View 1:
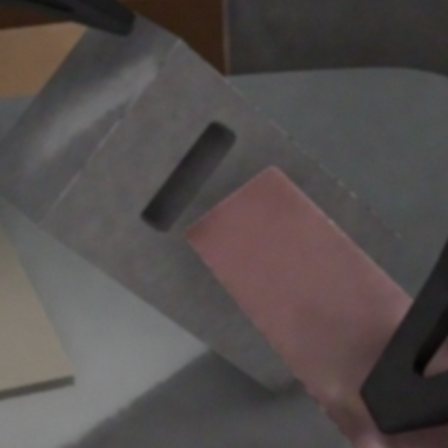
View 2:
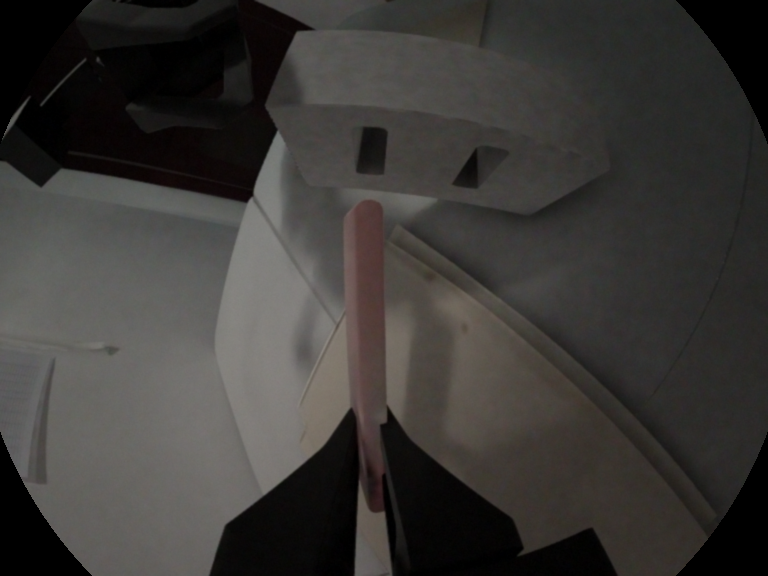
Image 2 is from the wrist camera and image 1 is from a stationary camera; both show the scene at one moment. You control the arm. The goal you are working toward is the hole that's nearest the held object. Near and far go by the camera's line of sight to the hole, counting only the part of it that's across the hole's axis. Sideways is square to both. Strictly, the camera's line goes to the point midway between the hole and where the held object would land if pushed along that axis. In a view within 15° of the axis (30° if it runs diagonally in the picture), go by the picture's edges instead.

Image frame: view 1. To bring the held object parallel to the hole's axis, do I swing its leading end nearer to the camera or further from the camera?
further
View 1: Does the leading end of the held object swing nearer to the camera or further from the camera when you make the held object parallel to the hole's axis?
further
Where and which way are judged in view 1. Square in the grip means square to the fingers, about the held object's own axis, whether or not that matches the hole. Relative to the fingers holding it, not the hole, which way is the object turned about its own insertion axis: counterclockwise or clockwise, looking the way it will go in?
Clockwise
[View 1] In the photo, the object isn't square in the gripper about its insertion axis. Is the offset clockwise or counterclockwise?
Clockwise
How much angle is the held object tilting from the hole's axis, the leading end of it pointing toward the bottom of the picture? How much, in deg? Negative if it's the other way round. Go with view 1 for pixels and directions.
-10
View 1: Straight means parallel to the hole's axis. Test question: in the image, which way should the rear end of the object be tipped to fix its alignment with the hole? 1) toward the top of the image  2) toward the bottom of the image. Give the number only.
1
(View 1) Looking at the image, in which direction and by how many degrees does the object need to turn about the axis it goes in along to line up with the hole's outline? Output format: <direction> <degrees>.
counterclockwise 13
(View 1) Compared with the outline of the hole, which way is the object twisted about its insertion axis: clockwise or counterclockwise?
It's twisted clockwise.
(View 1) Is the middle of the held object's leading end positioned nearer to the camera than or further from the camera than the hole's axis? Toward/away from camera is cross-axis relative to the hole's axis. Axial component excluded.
nearer
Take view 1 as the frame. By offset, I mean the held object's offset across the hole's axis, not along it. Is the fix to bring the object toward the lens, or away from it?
Away from the lens, 0.7 mm.
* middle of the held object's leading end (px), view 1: (228, 201)
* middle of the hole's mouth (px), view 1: (189, 176)
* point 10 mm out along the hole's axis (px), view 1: (208, 190)
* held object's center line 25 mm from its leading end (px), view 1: (277, 255)
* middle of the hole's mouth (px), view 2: (369, 154)
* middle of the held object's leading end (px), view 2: (360, 205)
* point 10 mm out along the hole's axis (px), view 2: (366, 178)
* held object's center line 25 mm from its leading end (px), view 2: (361, 280)
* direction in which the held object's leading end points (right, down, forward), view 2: [-0.01, -0.99, -0.11]
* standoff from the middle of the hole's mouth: 20.0 mm
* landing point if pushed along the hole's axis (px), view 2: (367, 153)
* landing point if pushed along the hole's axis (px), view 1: (188, 173)
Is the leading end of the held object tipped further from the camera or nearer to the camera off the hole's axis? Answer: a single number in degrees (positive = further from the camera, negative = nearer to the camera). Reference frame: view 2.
-9
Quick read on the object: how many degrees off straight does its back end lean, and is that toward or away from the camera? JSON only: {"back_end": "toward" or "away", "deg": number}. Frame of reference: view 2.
{"back_end": "away", "deg": 9}
